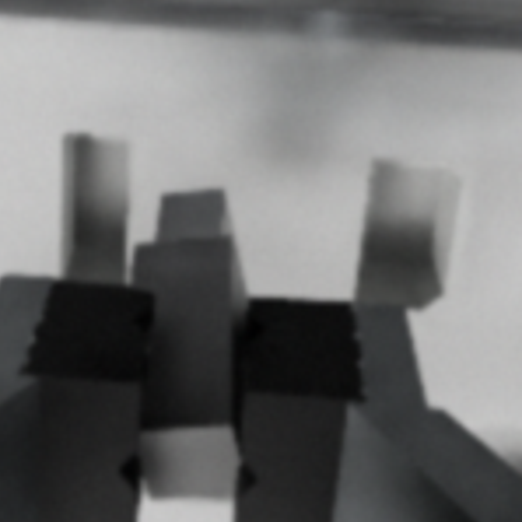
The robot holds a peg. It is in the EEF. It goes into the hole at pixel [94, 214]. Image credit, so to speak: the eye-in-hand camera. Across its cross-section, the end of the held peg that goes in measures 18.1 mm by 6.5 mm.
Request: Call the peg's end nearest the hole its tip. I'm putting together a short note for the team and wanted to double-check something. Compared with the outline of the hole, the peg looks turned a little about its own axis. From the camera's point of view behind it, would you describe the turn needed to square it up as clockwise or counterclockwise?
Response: Clockwise
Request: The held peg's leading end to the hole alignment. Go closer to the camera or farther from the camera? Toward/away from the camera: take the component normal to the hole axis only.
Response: Farther
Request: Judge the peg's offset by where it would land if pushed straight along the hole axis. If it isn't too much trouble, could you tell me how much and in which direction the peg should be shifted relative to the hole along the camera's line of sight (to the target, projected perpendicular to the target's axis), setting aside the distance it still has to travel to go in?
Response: 5.6 mm away from the camera
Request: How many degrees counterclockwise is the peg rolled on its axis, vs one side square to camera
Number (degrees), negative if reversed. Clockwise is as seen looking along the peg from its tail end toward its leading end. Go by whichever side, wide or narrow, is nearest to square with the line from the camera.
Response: 14
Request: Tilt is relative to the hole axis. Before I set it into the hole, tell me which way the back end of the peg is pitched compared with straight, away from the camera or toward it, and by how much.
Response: Away from the camera by 13°
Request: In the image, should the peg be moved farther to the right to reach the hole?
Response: No
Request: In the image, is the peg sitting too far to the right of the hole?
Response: Yes
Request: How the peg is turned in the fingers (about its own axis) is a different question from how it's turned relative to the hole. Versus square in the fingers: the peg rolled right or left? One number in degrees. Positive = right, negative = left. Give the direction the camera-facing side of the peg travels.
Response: -13
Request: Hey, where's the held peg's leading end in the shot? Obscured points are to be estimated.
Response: (208, 256)
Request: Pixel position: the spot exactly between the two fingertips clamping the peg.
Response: (200, 342)
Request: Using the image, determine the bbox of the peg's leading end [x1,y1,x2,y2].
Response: [161, 188, 251, 318]
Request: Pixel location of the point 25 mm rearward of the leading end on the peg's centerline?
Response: (190, 457)
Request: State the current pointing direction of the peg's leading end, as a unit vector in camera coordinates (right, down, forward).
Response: [0.05, -0.59, 0.81]
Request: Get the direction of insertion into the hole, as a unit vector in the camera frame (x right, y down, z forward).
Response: [0.02, -0.38, 0.92]
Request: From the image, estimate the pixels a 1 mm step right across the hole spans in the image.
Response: 8.5
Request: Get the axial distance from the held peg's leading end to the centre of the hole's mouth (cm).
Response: 1.49 cm
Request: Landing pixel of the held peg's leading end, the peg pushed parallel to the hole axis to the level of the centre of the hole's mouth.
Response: (212, 191)
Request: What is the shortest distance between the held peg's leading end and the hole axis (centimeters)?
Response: 1.43 cm
